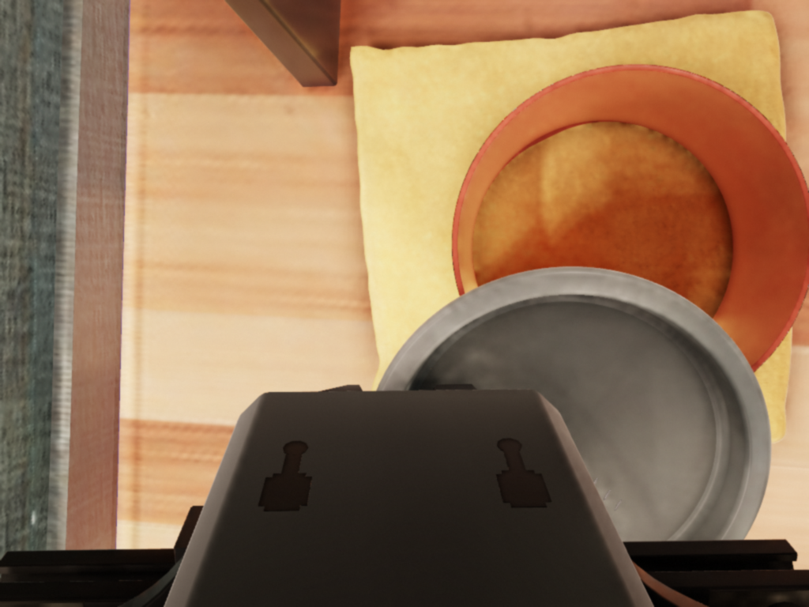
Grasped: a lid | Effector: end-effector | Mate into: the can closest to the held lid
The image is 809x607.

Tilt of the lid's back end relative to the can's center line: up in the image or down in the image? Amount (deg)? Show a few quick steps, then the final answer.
Leading end at (559, 447)
10 mm back along its center line: (567, 475)
If it were straight, that would be at (562, 460)
The difference has a component of 15.0 px down in the image
At about 6.2 px/mm, that's 15.0 / 6.2 = 2.4 mm
Its back end leans asin(2.4 / 10) = 14° that way, so its leading end points up in the image
Answer: 14 degrees down
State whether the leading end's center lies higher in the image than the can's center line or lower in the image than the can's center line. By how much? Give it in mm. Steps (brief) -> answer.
Leading end at (559, 447), can at (628, 243)
Gap along the axis ≈ 9.9 mm
Pushed straight in, it lands at (556, 435)
Its miss has a component of 193.0 px down in the image
Scale that way ≈ 5.5 px/mm
Offset = 193.0 / 5.5 = 35.1 mm
Answer: 35.1 mm lower
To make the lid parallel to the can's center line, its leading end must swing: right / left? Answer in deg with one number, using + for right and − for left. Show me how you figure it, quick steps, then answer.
Leading end at (559, 447)
10 mm back along its center line: (567, 475)
If it were straight, that would be at (562, 460)
The difference has a component of 4.9 px right
At about 6.37 px/mm, that's 4.9 / 6.37 = 0.8 mm
Its back end leans asin(0.8 / 10) = 5° that way, so its leading end points left
Answer: +5
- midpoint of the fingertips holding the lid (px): (394, 445)
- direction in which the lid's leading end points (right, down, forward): [0.06, -0.29, 0.96]
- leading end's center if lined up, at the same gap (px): (636, 241)
